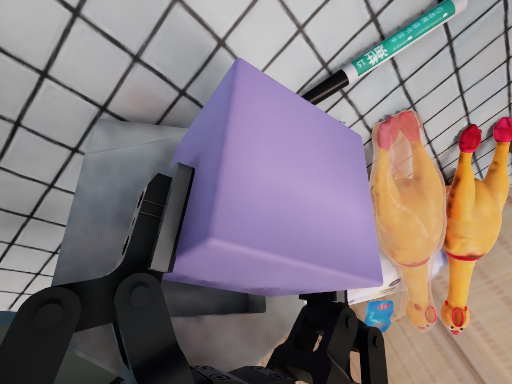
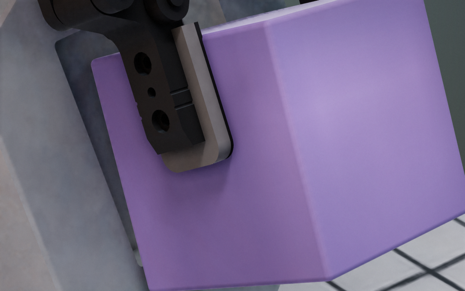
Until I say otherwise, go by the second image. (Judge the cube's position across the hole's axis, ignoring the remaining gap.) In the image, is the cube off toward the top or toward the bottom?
Bottom
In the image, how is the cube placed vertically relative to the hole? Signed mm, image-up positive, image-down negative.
-12 mm
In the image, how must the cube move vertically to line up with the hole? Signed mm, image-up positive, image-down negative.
+12 mm
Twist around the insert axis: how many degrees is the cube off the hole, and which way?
7.9°, clockwise
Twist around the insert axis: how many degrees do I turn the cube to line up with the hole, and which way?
7.9°, counterclockwise
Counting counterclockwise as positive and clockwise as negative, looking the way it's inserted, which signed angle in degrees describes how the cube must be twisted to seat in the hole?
7.9°
